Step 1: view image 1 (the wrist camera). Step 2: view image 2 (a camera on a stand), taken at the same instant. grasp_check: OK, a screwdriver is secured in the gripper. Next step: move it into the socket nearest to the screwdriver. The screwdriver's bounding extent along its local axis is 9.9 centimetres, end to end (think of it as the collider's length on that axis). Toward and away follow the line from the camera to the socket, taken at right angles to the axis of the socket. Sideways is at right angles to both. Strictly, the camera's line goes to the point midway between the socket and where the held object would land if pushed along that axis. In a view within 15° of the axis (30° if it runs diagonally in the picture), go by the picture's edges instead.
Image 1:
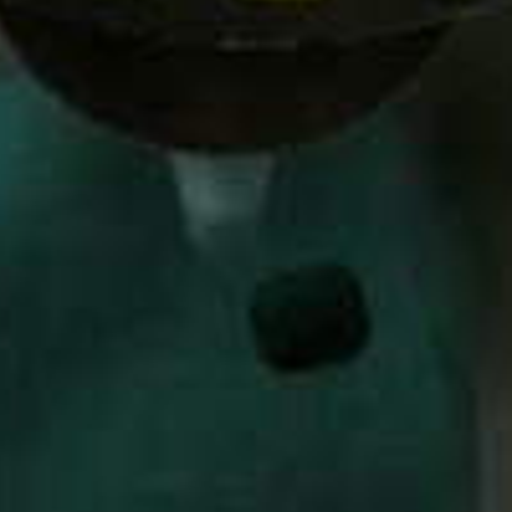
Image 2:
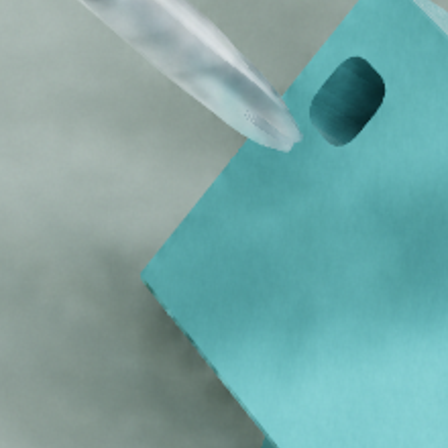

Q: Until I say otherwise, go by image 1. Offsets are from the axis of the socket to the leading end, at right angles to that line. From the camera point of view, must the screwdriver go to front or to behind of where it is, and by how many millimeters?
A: To front, 5 mm
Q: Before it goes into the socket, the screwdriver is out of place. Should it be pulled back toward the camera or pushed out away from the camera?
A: Pulled back
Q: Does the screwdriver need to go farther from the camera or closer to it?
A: Closer to the camera, by 5 mm.
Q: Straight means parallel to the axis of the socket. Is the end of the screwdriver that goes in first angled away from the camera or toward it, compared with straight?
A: away
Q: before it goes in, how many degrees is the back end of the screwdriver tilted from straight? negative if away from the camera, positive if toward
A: +9°
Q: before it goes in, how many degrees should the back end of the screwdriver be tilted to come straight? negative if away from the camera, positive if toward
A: -9°
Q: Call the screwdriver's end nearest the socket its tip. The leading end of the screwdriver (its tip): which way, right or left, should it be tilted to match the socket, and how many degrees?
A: Right, 8°
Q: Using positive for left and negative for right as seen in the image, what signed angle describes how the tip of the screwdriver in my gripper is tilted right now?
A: 8°
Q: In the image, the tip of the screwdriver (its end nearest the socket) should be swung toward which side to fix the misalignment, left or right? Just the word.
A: right
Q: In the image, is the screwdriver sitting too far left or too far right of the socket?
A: Left
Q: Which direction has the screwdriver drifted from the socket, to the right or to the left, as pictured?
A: It has drifted to the left.
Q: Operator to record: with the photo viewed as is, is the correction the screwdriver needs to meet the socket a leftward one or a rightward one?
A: Rightward
